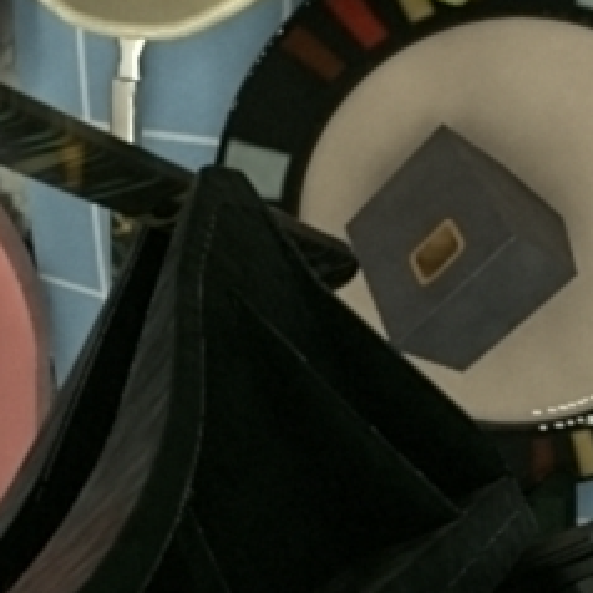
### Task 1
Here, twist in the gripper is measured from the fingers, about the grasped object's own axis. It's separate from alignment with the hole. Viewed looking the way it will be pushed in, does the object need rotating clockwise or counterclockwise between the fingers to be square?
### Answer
clockwise
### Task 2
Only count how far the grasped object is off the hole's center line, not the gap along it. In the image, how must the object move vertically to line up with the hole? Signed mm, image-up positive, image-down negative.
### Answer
+14.6 mm
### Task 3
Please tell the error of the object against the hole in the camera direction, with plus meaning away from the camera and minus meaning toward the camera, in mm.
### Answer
-3.8 mm
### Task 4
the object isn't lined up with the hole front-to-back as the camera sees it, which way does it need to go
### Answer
back, away from the camera
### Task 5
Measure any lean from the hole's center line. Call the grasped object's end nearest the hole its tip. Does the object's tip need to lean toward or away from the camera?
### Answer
It needs to lean toward the camera.
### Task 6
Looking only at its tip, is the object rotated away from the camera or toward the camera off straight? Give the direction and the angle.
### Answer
Away from the camera, 12°
